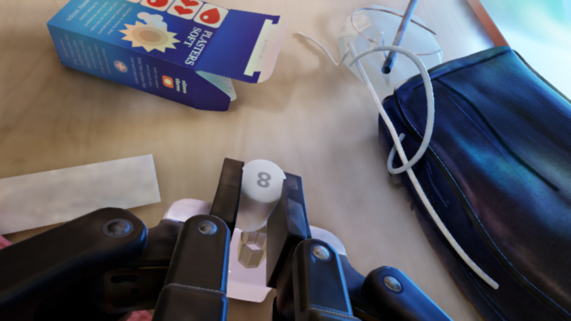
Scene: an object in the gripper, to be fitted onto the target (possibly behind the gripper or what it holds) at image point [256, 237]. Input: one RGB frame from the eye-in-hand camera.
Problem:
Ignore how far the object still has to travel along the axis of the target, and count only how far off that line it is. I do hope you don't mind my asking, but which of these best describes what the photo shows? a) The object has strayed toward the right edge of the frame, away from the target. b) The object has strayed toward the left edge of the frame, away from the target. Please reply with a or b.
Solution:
b
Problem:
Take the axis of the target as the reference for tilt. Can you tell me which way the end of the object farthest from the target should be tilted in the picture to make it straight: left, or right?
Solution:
Left
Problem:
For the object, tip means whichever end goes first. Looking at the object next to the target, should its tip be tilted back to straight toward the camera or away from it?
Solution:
Its tip should be tilted back away from the camera.
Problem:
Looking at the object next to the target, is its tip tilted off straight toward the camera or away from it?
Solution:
Its tip is tilted off toward the camera.
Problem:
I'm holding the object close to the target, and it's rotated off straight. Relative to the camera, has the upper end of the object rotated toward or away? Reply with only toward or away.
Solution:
away
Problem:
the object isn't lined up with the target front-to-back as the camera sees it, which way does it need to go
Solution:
forward, toward the camera
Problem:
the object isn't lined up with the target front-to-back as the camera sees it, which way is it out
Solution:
back, away from the camera
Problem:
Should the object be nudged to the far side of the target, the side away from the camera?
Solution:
No
